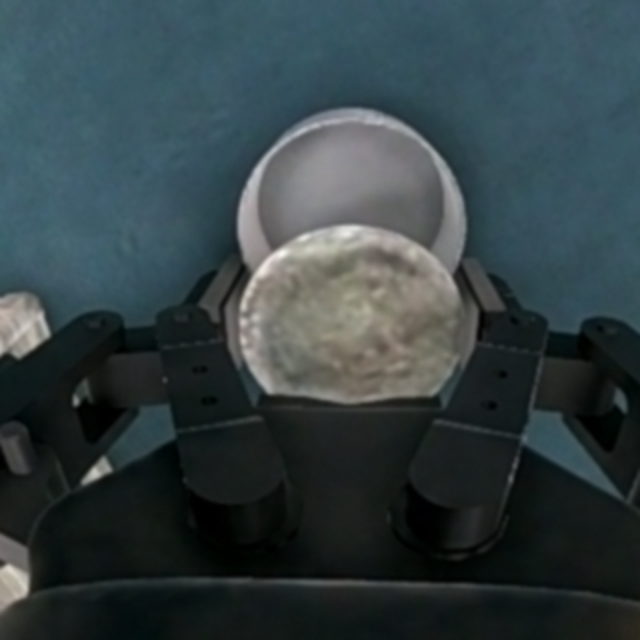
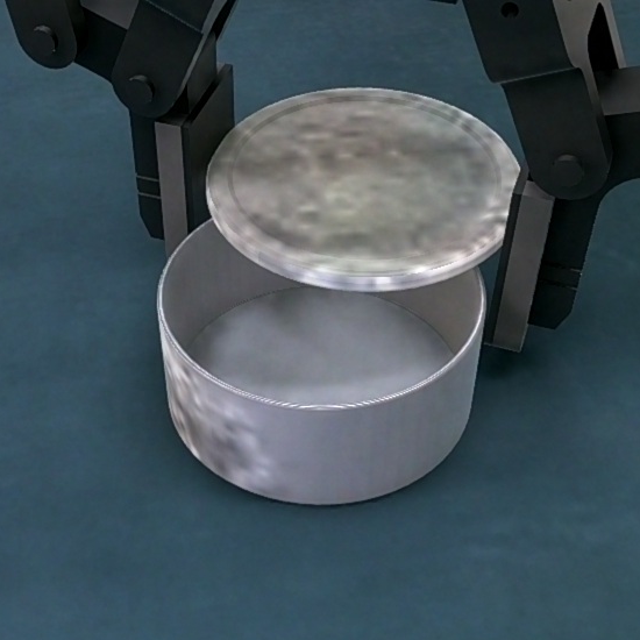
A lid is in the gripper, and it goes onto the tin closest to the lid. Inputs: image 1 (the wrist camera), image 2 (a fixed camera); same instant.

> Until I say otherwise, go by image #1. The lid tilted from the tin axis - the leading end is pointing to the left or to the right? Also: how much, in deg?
right, 1°
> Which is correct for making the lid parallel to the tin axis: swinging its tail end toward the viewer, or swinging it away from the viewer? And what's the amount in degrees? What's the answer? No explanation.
0°
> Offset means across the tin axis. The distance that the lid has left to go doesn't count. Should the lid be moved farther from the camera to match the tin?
No
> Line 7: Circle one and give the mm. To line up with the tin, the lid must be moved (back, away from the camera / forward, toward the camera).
Forward, toward the camera, 26.2 mm
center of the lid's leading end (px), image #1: (351,331)
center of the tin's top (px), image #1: (351,233)
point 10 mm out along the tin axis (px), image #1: (352,247)
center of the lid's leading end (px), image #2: (362,187)
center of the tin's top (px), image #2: (319,288)
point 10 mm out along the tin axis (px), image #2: (320,243)
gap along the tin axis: 3.1 mm
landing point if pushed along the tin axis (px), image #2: (361,200)
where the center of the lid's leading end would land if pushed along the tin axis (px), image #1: (351,326)
